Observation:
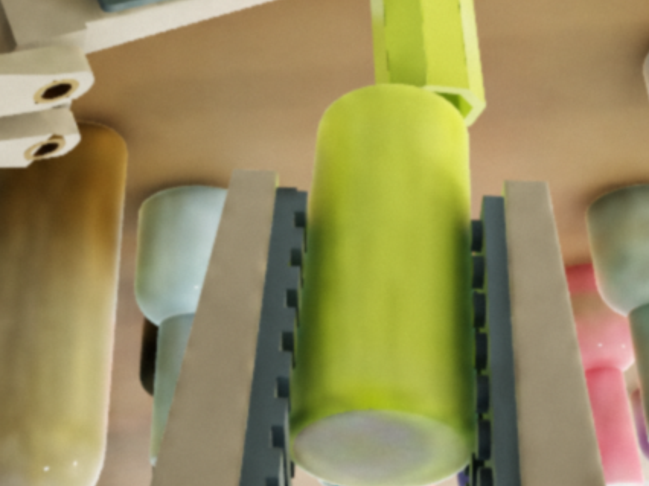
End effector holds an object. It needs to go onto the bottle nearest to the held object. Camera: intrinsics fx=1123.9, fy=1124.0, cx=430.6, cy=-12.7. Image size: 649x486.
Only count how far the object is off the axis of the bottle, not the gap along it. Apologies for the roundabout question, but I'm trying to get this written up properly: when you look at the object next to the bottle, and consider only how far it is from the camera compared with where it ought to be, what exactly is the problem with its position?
It's too close to the camera
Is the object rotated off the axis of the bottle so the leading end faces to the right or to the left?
Right
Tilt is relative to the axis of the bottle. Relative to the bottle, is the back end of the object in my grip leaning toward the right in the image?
No
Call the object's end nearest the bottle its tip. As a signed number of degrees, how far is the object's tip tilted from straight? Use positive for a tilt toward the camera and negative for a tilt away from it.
-13°
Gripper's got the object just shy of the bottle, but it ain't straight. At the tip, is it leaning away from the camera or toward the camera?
Away
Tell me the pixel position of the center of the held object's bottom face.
(393, 131)
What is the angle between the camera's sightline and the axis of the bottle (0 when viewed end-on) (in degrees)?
62°
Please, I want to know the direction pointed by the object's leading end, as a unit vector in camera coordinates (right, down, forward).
[0.01, -0.67, 0.74]
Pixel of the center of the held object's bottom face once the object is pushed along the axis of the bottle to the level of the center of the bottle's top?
(389, 86)
